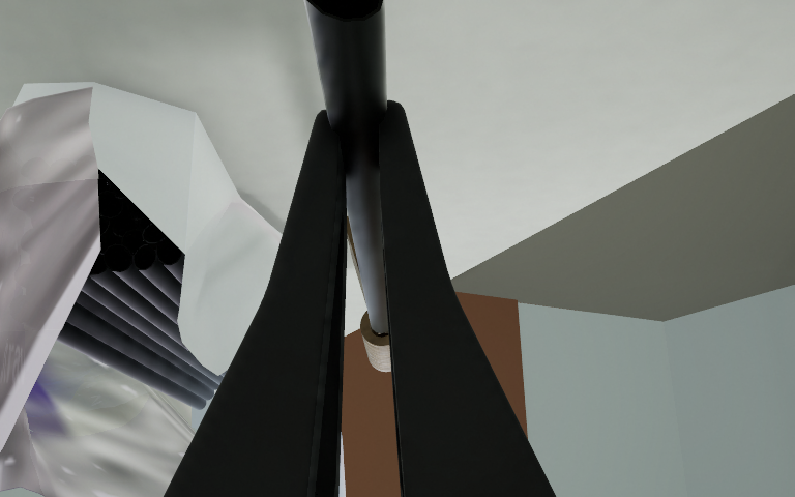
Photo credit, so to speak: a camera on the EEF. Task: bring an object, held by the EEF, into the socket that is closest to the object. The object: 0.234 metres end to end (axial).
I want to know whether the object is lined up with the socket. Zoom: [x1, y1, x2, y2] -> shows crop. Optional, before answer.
[320, 260, 430, 370]
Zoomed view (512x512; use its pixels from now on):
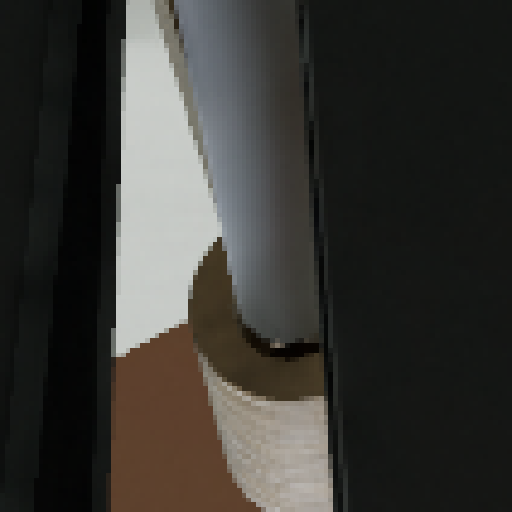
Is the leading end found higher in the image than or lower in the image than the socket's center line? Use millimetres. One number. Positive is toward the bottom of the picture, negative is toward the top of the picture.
0
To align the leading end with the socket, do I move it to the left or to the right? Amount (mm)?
0 mm
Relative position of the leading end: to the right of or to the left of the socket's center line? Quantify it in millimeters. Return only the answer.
0 mm
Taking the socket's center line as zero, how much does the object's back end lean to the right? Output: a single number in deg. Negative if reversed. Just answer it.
+1.1
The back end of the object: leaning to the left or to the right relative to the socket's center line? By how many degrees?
1.1 degrees right
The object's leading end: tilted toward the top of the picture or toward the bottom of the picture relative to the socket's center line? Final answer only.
Up
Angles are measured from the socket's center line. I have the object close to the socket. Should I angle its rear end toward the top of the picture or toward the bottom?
Top
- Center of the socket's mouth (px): (288, 303)
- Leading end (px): (286, 293)
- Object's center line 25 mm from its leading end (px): (280, 245)
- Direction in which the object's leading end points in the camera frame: [0.00, 0.25, 0.97]
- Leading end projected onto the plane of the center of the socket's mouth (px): (288, 309)
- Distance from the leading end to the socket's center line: 0 mm
